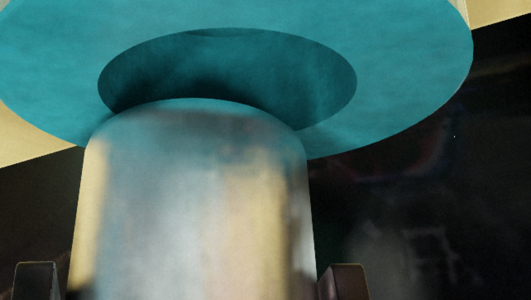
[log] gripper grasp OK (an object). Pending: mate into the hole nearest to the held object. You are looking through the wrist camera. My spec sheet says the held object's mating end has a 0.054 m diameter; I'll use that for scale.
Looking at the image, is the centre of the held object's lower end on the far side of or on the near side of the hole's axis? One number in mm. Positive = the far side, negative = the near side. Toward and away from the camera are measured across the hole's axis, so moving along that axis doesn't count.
+23.0

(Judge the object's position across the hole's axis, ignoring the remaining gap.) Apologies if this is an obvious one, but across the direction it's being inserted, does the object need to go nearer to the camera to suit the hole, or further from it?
nearer

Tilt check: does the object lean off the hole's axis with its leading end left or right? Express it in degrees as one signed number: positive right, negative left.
+1

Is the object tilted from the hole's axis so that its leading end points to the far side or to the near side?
far side

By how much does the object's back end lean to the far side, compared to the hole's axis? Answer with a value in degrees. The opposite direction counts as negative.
-5

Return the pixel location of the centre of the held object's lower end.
x=196, y=142

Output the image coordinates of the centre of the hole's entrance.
x=227, y=94

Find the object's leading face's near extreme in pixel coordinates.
x=194, y=93

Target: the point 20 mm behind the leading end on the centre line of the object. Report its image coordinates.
x=195, y=220

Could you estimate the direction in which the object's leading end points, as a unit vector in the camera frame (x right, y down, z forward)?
[0.00, -0.89, 0.46]

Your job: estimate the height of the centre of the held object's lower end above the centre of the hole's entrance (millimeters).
2.2 mm

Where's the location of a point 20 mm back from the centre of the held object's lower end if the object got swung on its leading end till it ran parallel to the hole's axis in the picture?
x=196, y=222
